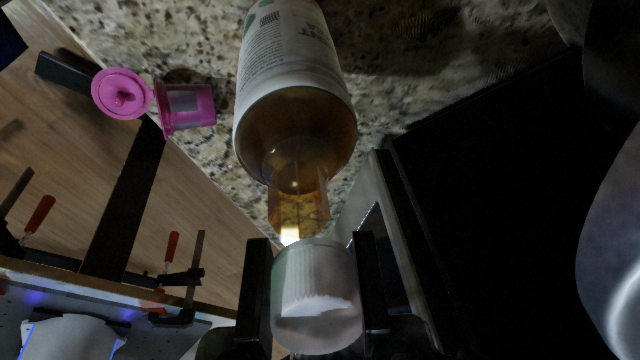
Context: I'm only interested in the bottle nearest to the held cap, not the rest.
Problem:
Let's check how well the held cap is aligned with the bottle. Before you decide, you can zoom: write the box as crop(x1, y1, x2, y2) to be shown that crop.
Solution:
crop(170, 90, 440, 360)
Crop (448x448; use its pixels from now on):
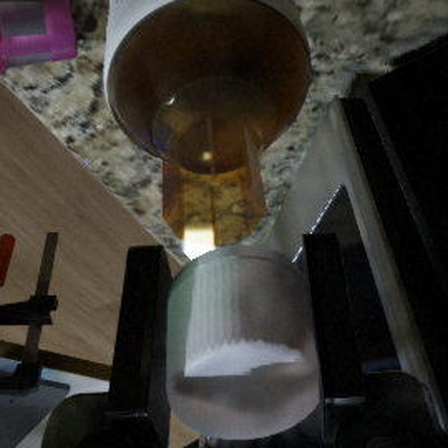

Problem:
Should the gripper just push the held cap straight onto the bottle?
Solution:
Not yet. Swing the held cap's back end 8.3° further from the camera, pivoting on its leading end. Move the held cap 3.3 mm to the left and 0.8 mm further from the camera. Then guide it straight on.

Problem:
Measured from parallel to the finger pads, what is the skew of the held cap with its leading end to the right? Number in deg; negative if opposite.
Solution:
-4.4
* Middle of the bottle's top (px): [215, 214]
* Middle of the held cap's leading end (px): [237, 295]
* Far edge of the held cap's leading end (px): [241, 340]
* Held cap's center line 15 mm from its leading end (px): [244, 353]
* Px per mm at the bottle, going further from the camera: 2.7
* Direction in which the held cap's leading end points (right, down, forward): [-0.10, -0.57, 0.82]
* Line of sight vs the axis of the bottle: 49.1°
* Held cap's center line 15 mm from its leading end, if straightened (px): [244, 359]
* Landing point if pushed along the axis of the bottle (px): [228, 211]
